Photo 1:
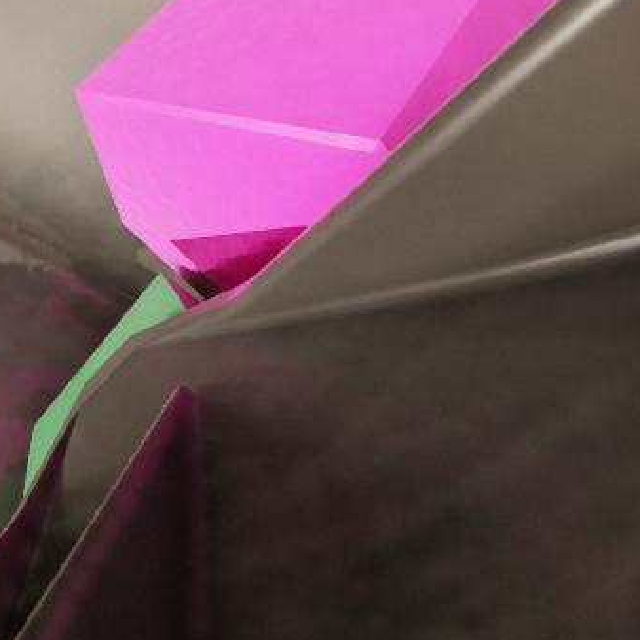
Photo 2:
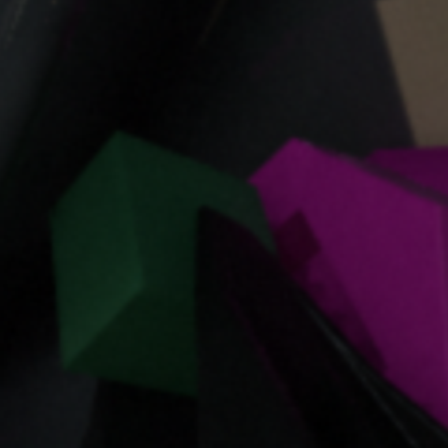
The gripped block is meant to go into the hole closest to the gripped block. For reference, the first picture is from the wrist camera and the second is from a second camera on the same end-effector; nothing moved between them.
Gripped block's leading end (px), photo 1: (244, 349)
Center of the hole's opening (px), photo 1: (284, 299)
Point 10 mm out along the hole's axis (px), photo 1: (243, 359)
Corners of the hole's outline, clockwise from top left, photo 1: (168, 240), (306, 225), (468, 393), (273, 339)
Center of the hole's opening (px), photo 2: (297, 321)
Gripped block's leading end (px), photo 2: (239, 290)
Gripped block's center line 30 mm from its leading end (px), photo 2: (118, 253)
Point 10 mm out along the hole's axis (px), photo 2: (267, 319)
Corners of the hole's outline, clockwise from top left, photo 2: (218, 281), (299, 207), (389, 369), (294, 441)
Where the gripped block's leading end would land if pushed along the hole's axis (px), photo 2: (259, 292)
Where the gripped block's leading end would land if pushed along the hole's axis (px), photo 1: (268, 314)

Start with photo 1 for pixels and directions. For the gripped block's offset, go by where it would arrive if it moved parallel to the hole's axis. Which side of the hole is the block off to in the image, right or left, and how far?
Left, 1 mm

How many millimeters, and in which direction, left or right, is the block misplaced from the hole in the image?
1 mm, left

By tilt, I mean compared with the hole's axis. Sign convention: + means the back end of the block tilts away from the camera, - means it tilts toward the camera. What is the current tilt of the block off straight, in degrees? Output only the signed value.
+15.3

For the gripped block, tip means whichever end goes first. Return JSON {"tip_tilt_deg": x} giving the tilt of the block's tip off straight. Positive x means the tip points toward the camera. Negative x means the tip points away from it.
{"tip_tilt_deg": 15.3}

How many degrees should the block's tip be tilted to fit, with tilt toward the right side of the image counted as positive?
-3.7°

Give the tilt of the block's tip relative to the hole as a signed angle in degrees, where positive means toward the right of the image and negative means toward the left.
+3.7°

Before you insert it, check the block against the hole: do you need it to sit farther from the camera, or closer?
Closer

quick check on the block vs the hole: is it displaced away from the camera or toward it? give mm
away from the camera, 12 mm

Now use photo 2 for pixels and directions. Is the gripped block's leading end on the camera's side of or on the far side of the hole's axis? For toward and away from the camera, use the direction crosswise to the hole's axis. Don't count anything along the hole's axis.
Far side

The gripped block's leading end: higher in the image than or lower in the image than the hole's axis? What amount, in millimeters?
Higher, 5 mm

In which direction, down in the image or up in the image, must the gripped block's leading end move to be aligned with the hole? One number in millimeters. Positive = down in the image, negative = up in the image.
5
